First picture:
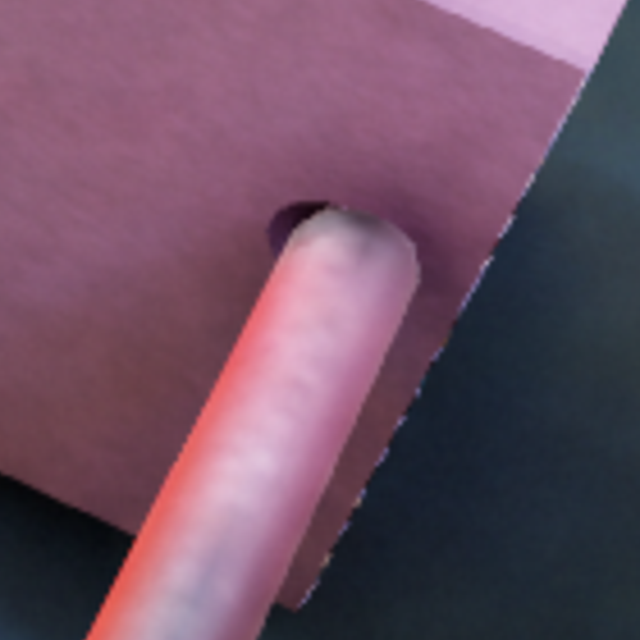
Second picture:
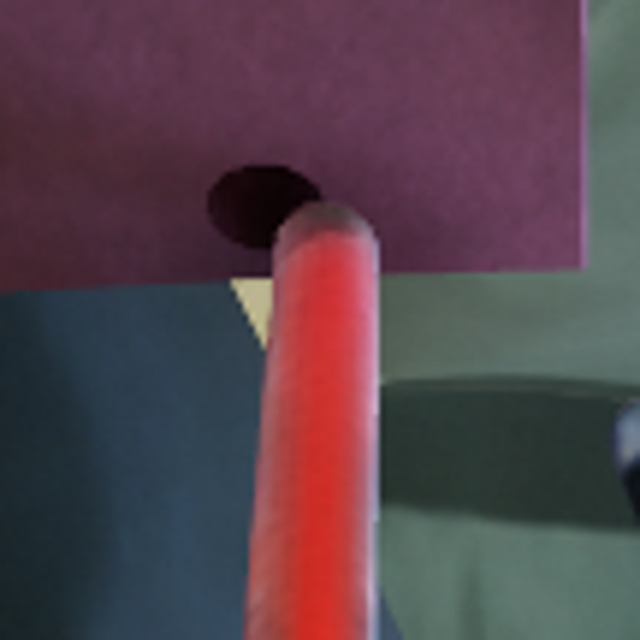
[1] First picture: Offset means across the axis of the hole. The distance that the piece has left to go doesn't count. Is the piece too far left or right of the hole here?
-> right
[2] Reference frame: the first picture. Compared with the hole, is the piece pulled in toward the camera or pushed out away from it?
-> Pulled in
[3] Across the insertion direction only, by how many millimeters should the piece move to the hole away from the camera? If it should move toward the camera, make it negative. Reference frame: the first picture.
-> +4.8 mm
